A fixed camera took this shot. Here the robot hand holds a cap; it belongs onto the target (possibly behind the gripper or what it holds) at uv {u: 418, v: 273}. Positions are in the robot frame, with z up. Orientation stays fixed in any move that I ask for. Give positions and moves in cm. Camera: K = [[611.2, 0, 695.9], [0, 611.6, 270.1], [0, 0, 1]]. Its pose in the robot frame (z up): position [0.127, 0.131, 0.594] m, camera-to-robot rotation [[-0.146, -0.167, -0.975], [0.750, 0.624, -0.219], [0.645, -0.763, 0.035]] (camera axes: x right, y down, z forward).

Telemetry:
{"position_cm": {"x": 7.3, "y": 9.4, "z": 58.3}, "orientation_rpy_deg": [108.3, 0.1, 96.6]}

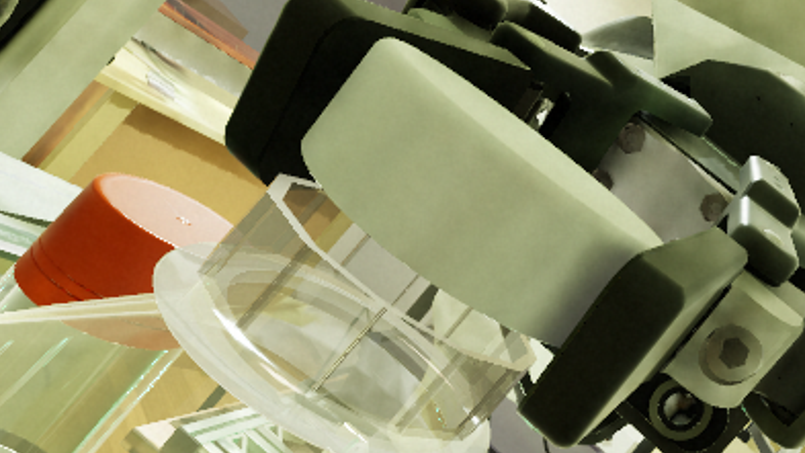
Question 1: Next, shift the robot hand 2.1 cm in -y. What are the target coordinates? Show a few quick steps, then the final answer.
Now at {"x": 7.3, "y": 9.4, "z": 58.3}
Move by {"x": 0.0, "y": -2.1, "z": 0.0}
x: 7.3 + 0.0 = 7.3
y: 9.4 - 2.1 = 7.3
z: 58.3 + 0.0 = 58.3
Answer: {"x": 7.3, "y": 7.3, "z": 58.3}
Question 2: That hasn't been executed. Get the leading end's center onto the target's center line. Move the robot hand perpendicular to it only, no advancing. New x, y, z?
{"x": 7.5, "y": 9.2, "z": 58.3}
